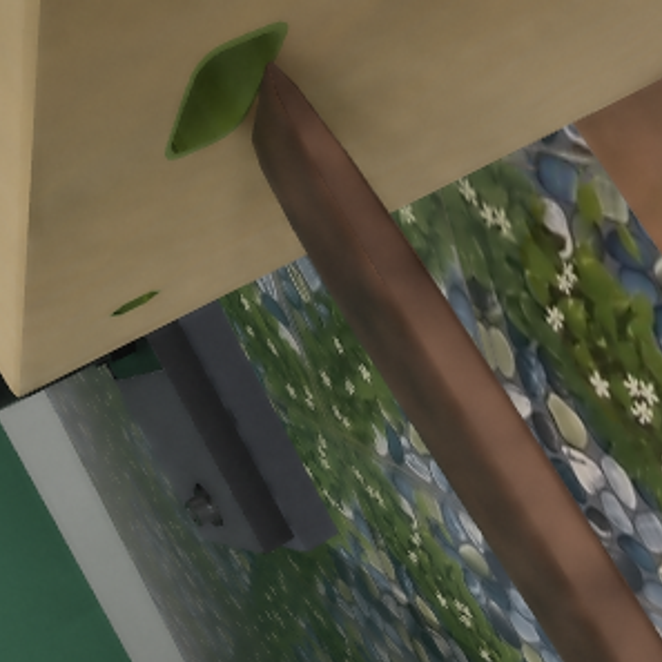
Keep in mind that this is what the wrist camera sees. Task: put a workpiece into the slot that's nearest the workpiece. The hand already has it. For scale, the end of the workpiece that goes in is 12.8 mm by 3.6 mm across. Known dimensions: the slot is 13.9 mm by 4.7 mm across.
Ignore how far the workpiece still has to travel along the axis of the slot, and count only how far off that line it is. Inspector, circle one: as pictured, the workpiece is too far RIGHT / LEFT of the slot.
Right
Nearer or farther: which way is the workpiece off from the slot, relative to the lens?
Farther
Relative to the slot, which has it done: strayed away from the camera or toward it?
away
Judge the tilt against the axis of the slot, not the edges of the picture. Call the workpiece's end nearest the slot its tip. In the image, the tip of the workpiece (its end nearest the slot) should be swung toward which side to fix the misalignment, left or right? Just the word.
right
